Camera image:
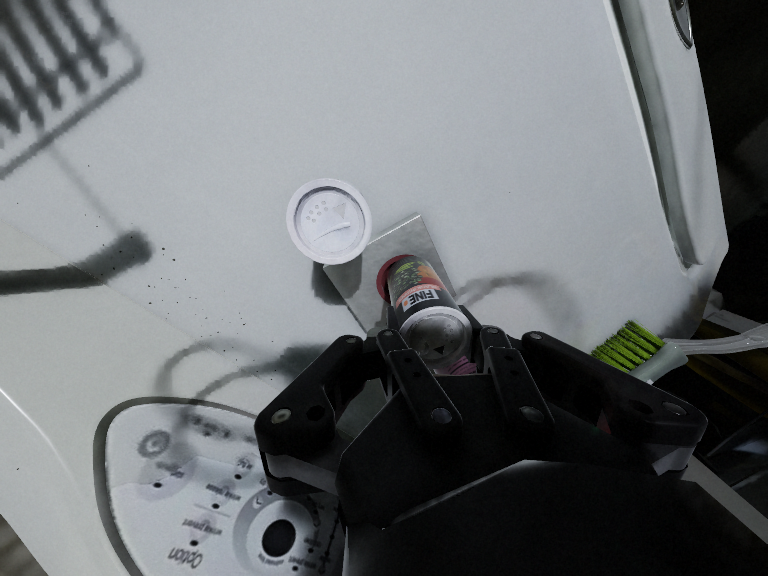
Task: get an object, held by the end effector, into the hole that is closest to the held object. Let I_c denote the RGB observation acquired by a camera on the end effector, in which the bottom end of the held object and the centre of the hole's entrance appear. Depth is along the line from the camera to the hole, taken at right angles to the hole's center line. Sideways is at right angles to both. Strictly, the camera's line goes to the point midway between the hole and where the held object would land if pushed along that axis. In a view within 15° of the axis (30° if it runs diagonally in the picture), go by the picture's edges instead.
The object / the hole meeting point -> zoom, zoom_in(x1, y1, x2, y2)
zoom_in(320, 200, 480, 360)
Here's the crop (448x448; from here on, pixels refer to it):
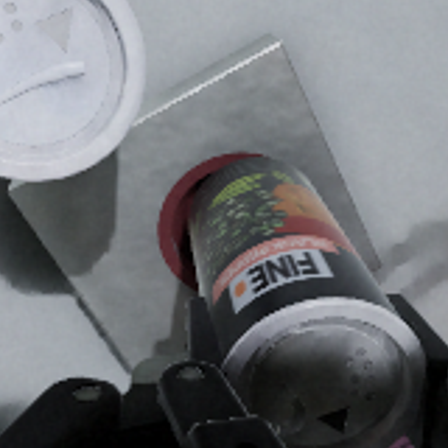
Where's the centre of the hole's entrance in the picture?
[237, 229]
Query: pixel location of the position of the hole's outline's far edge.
[260, 281]
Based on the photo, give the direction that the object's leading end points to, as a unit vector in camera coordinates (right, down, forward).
[-0.06, -0.43, 0.90]
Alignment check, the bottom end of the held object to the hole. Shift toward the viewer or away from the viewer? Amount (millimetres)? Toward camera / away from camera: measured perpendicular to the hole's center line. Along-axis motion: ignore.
Away, 2 mm
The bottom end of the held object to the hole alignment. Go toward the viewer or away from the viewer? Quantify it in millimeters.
Away, 2 mm
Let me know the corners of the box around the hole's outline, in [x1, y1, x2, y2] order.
[171, 166, 301, 287]
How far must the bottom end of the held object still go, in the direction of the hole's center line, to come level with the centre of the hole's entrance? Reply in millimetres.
3 mm
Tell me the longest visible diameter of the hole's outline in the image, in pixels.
132 px
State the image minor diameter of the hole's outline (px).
118 px
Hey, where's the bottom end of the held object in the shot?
[254, 219]
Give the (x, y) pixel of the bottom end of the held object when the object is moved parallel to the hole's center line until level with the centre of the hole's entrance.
[252, 216]
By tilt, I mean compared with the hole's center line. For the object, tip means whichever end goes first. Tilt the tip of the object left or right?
Left
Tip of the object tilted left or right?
Right
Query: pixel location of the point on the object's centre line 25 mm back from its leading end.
[268, 255]
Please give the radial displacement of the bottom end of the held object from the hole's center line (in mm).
6 mm
